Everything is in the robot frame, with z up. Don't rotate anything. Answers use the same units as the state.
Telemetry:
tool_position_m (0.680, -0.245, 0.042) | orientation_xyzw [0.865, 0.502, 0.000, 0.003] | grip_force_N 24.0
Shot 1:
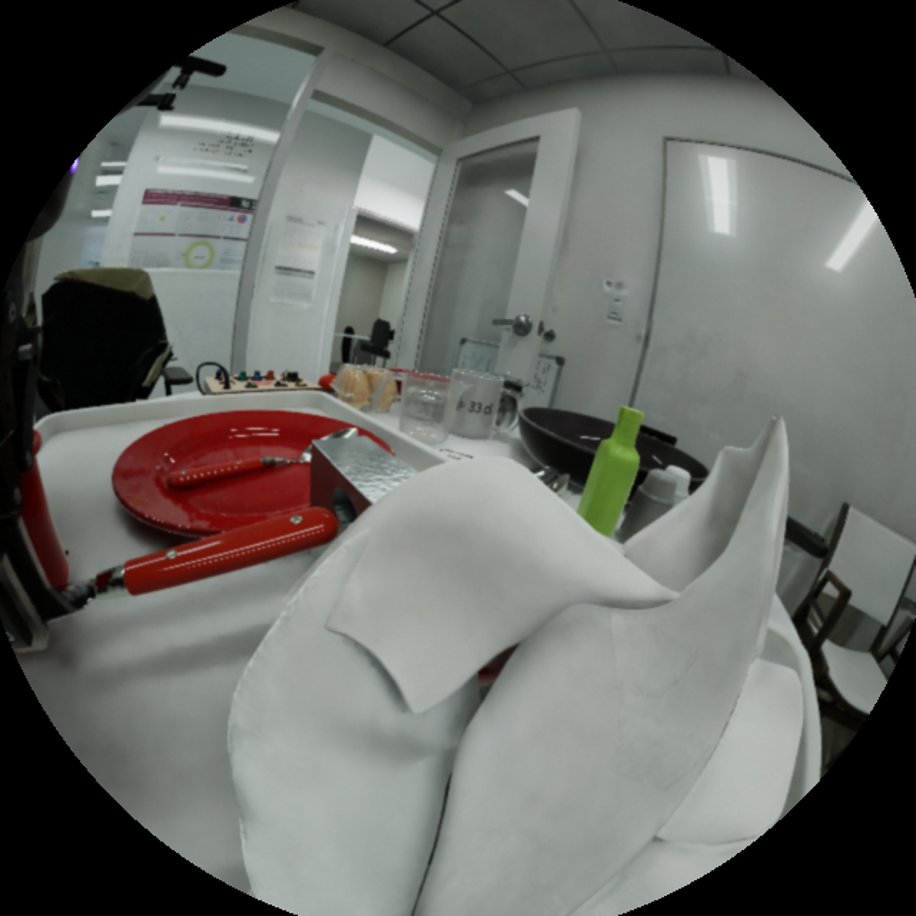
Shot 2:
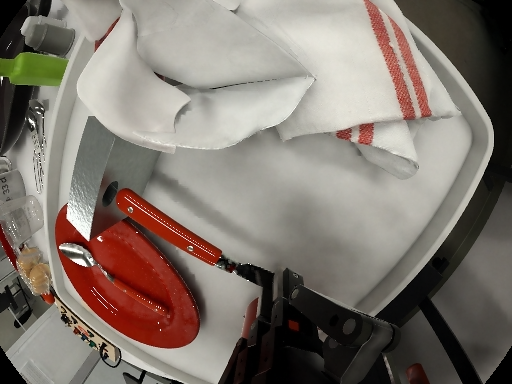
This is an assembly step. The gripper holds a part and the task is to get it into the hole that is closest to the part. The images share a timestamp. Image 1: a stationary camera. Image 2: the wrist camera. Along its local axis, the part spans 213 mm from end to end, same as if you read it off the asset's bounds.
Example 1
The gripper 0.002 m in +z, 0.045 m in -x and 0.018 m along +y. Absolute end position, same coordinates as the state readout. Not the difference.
(0.635, -0.227, 0.044)
